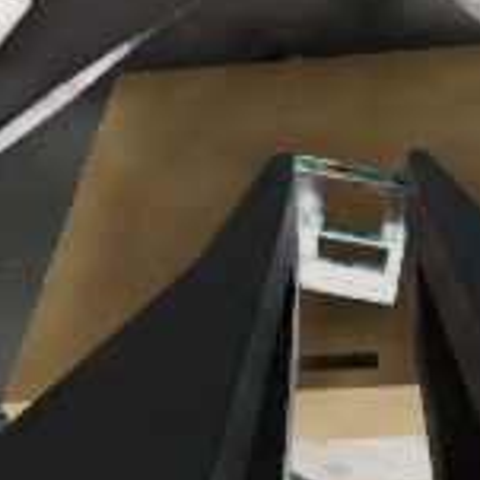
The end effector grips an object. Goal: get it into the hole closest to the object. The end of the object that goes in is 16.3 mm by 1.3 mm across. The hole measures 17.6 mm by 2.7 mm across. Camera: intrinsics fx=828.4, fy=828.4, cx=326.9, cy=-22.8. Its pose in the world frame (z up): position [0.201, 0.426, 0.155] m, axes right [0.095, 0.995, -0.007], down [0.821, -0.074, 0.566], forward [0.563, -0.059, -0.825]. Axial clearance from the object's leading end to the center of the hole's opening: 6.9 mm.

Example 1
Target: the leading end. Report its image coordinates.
(346, 292)
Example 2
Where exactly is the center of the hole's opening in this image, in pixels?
(324, 362)
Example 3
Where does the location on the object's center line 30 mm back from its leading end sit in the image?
(354, 199)
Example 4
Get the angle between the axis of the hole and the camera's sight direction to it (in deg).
31°
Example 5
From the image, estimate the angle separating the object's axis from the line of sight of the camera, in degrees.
24°
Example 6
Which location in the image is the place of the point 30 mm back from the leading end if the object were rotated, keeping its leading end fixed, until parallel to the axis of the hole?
(322, 168)
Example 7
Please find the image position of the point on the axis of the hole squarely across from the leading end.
(318, 338)
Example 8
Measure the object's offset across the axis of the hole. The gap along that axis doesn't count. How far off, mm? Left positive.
-5.9 mm
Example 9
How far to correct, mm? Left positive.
5.9 mm
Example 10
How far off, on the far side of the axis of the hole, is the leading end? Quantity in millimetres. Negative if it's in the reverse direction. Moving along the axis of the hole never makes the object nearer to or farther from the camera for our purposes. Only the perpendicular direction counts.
6.9
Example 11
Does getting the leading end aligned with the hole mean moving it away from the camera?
no
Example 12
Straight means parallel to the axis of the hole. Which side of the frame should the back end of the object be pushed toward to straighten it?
Left
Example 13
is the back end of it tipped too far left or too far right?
right
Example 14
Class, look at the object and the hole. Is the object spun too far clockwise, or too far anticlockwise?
clockwise
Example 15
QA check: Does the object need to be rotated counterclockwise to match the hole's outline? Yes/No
Yes
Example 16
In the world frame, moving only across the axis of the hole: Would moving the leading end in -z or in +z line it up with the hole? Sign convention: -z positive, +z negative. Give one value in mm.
-7.9
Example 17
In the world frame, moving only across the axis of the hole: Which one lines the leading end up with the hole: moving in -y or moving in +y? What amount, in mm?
-y, 4.5 mm
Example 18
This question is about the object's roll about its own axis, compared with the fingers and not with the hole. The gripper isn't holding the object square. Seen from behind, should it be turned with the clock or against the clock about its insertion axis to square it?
It should be turned against the clock.
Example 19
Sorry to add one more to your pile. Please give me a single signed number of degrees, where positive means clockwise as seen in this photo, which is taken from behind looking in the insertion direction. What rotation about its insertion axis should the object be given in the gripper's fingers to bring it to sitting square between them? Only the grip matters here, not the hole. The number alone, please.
-12
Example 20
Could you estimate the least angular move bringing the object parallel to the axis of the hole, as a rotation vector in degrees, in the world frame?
[0, -11, 9]
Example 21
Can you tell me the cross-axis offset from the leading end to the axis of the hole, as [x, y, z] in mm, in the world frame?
[0.2, -4.5, 7.9]
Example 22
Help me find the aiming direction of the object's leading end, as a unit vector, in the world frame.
[0.98, -0.12, -0.19]
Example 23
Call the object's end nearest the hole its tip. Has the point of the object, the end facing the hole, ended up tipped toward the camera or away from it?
Away from it
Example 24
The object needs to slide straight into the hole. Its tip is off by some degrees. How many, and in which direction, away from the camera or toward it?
12 degrees, away from the camera.
